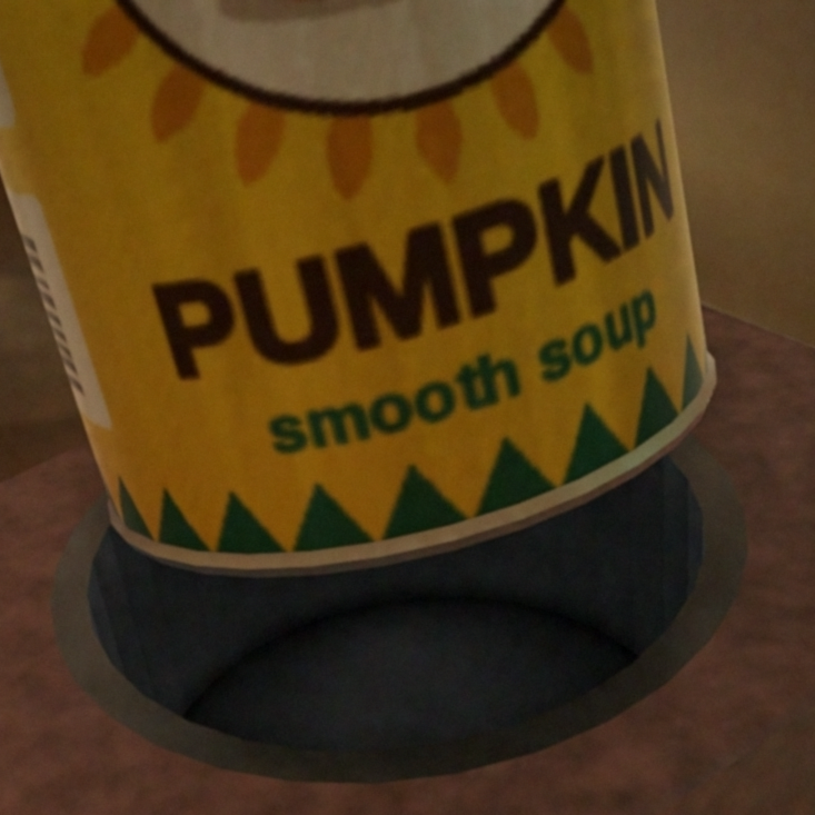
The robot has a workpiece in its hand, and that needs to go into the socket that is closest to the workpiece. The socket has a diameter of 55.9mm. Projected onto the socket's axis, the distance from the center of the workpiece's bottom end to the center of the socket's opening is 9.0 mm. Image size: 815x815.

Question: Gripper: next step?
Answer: Tilt the workpiece's top 6° right and 11° toward the camera, pivoting on its lower end. Move the workpiece 2.7 mm left and 3.0 mm toward the camera. Then slide it straight in.
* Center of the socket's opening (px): (386, 537)
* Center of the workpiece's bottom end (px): (402, 433)
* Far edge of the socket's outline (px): (367, 387)
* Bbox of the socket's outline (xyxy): [90, 381, 705, 750]
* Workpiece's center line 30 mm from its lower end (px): (321, 98)
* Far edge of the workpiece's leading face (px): (393, 345)
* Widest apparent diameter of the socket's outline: 618 px
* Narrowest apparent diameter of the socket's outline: 360 px
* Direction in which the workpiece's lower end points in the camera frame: [0.26, 0.88, 0.40]
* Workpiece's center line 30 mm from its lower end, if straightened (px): (360, 107)
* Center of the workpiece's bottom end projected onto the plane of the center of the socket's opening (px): (412, 515)
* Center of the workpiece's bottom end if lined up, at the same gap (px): (374, 455)
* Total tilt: 13°
